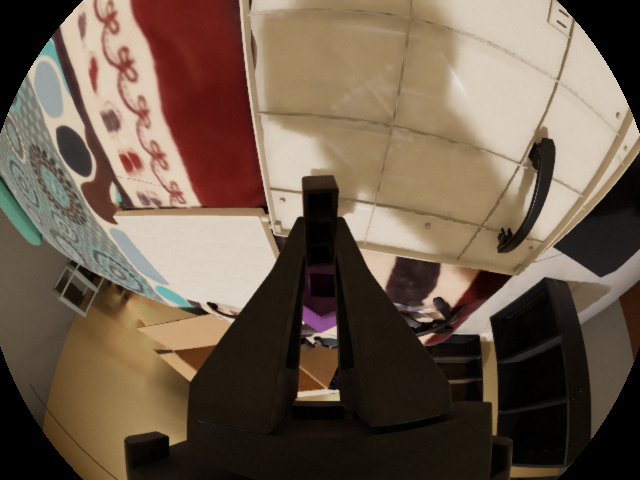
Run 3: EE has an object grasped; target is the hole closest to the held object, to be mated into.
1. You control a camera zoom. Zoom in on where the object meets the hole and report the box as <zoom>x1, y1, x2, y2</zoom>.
<zoom>240, 150, 400, 310</zoom>
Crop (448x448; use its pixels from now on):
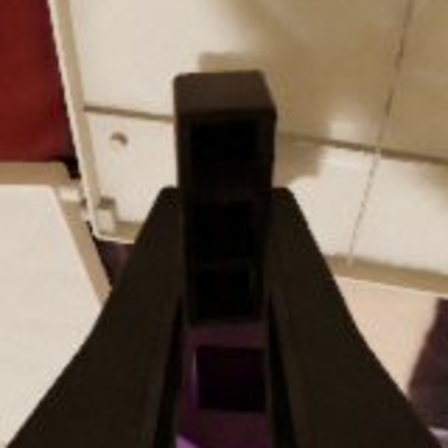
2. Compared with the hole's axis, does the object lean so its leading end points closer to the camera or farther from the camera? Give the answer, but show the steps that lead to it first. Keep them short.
If it were straight, the object would be seen about 35° from end-on
It's seen about 43° from end-on
Its back end leans 43 - 35 = 8° farther from the camera, so its leading end points closer to the camera
Final answer: closer
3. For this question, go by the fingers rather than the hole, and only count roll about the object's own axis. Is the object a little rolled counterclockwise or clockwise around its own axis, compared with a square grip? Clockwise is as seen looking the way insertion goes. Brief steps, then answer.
Across its leading end, its midline runs from (182, 305) to (258, 299)
Square in the fingers, that would run from (182, 302) to (259, 303)
So it's rolled about 7° counterclockwise
Final answer: counterclockwise
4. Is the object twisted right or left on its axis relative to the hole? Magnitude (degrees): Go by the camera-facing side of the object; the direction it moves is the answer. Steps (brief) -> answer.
Across its leading end, its midline runs from (182, 305) to (258, 299)
Matched to the hole, that would run from (183, 300) to (259, 305)
So it's rolled about 11° right
Final answer: right, 11°
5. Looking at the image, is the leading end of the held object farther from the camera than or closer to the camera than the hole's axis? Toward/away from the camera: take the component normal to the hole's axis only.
farther
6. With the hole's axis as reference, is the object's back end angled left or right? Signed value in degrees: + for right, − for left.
0
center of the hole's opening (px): (233, 377)
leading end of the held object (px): (221, 302)
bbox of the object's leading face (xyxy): [180, 277, 263, 329]
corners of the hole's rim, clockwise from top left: (195, 343), (277, 349), (274, 413), (187, 407)
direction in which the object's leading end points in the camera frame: [-0.01, 0.74, 0.68]
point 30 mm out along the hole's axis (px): (235, 297)
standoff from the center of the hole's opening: 25.7 mm
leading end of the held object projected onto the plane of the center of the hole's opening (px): (221, 370)
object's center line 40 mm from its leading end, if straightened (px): (220, 134)
